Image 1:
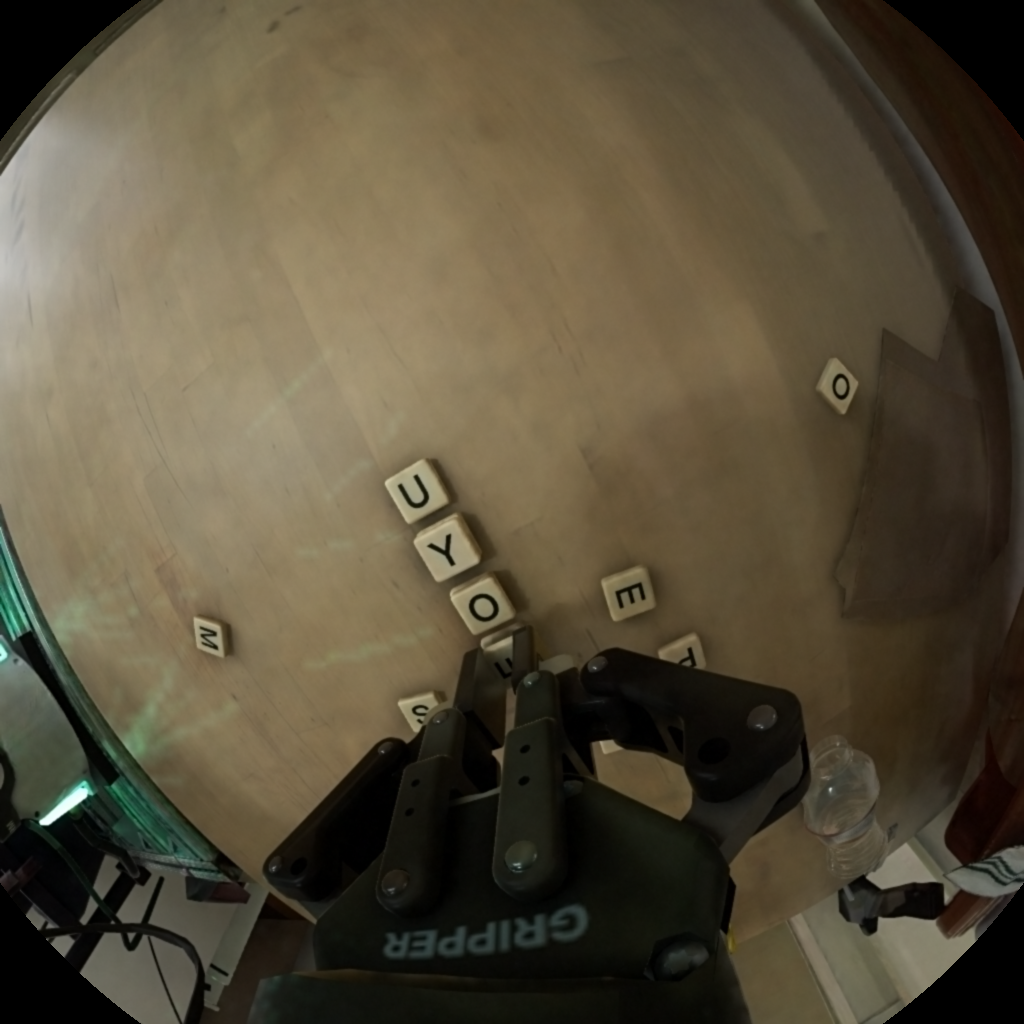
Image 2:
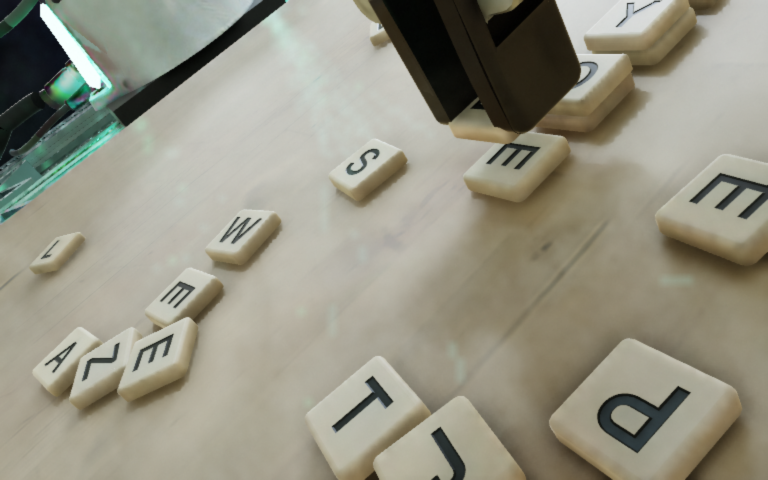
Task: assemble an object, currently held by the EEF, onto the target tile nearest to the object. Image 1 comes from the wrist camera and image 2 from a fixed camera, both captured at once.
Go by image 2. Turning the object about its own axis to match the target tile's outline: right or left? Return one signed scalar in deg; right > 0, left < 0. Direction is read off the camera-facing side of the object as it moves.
-1
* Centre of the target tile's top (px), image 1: (510, 652)
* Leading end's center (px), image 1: (512, 659)
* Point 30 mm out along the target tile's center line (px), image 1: (510, 695)
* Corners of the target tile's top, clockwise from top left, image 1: (478, 644), (521, 624), (542, 660), (501, 678)
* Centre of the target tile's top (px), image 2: (511, 156)
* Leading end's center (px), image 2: (507, 115)
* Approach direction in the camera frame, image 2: [0.48, 0.71, 0.52]
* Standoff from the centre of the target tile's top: 10.2 mm
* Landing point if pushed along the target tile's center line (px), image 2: (524, 150)
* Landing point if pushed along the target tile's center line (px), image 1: (512, 646)
